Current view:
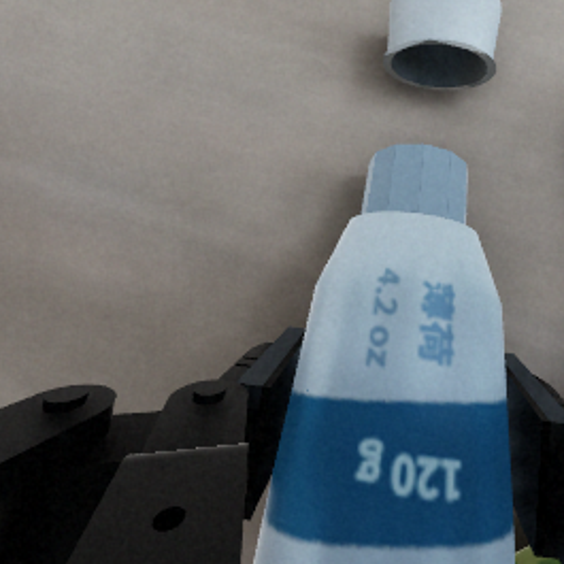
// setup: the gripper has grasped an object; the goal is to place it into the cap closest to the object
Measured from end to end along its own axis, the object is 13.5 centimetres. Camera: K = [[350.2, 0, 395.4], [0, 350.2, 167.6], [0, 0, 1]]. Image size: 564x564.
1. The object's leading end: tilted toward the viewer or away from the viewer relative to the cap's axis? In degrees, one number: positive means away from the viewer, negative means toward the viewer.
19
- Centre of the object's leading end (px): (418, 168)
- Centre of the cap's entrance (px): (438, 68)
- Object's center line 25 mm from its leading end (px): (411, 241)
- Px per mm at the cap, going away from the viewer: 1.2
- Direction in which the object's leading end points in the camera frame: [0.11, -0.88, 0.46]
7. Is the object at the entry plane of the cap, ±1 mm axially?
No
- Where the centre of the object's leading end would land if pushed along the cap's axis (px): (429, 65)
